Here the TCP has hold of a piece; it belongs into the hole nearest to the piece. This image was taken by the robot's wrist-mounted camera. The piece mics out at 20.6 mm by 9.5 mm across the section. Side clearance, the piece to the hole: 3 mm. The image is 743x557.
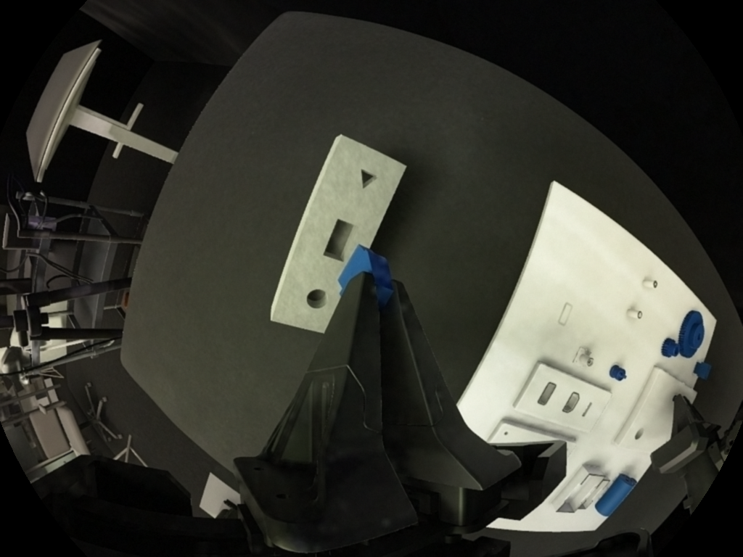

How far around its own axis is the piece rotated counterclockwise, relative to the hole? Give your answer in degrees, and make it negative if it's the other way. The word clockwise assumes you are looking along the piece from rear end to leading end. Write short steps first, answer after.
Across its leading end, its midline runs from (343, 282) to (365, 246)
Matched to the hole, that would run from (345, 283) to (363, 246)
So it's rolled about 6° clockwise
So: -6

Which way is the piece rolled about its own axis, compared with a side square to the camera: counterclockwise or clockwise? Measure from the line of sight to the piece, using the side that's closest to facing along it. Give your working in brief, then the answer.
Across its leading end, its midline runs from (343, 282) to (365, 246)
Square to the camera, that would run from (336, 277) to (371, 252)
So it's rolled about 28° counterclockwise
So: Counterclockwise

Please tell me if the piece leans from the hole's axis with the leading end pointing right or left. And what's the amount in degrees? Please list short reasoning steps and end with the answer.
Leading end at (354, 265)
20 mm back along its center line: (371, 289)
If it were straight, that would be at (367, 284)
The difference has a component of 4.7 px right
At about 2.72 px/mm, that's 4.7 / 2.72 = 1.7 mm
Its rear end leans asin(1.7 / 20) = 5° that way, so its leading end points left
So: Left, 5°

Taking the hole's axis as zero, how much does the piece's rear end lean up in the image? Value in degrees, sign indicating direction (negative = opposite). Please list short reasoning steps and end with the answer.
Leading end at (354, 265)
20 mm back along its center line: (371, 289)
If it were straight, that would be at (367, 284)
The difference has a component of 6.2 px down in the image
At about 2.53 px/mm, that's 6.2 / 2.53 = 2.5 mm
Its rear end leans asin(2.5 / 20) = 7° that way, so its leading end points up in the image
So: -7

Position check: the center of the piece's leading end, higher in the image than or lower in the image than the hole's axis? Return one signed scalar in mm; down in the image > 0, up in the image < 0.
-9.6

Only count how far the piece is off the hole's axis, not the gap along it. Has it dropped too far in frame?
No

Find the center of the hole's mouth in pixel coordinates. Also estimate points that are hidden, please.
(340, 240)

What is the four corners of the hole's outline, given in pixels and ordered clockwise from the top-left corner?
(337, 218), (358, 226), (343, 262), (322, 255)

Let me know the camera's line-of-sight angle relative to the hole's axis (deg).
19°

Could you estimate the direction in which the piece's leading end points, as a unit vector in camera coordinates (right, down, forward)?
[-0.37, -0.49, 0.79]

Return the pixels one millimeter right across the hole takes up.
1.5

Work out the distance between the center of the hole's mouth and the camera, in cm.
18.5 cm

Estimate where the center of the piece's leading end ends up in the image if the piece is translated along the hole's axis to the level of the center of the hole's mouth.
(329, 227)

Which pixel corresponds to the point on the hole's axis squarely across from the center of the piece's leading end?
(371, 283)
